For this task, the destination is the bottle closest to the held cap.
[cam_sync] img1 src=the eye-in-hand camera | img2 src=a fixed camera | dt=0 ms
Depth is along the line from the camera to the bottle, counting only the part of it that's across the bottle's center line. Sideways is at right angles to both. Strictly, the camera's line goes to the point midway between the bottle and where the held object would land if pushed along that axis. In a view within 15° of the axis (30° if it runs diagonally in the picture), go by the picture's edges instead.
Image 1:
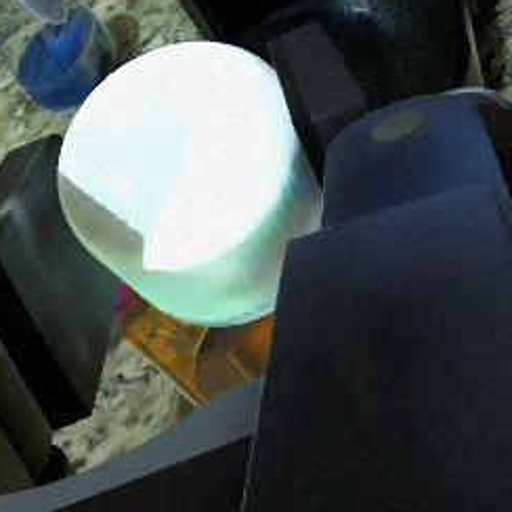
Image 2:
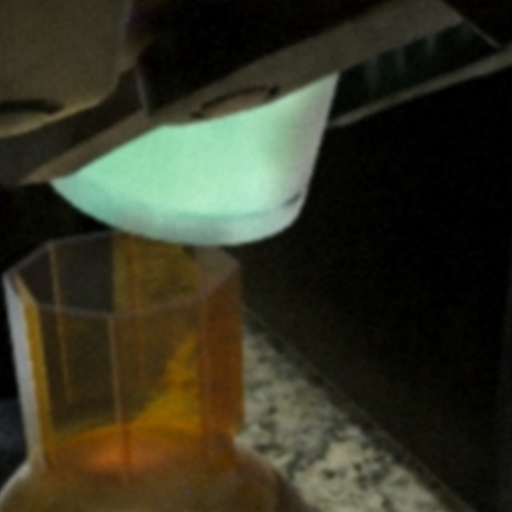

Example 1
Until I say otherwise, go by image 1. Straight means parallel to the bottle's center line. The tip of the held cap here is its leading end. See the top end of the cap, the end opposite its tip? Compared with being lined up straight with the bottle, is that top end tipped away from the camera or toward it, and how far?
Toward the camera, 18 degrees.
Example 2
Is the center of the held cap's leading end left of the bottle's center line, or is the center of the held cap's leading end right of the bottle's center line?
Right
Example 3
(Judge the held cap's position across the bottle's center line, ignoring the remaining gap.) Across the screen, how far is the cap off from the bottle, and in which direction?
9.2 mm to the right
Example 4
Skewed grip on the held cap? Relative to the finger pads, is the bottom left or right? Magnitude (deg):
Left, 3°
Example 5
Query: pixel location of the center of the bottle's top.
(198, 285)
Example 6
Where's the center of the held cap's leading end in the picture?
(227, 217)
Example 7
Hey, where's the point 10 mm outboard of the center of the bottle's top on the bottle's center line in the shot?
(169, 249)
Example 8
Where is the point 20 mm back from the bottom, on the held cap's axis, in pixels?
(188, 160)
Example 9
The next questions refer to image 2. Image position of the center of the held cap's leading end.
(175, 170)
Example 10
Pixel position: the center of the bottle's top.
(121, 268)
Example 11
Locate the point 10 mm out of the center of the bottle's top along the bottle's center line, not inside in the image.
(114, 183)
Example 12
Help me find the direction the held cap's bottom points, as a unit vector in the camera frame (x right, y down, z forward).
[-0.22, 0.79, 0.56]
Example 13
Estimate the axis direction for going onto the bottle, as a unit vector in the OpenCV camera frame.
[0.02, 0.91, 0.42]
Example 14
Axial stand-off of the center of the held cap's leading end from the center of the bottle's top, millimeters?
9.2 mm
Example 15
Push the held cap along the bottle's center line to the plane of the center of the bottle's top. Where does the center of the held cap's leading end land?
(179, 244)
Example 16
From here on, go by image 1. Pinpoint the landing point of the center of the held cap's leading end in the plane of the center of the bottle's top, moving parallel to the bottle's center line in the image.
(250, 251)
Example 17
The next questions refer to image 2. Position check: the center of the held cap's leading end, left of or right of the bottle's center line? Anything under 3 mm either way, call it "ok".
Right
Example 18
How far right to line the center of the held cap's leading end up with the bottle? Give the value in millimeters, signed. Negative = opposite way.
-6.9
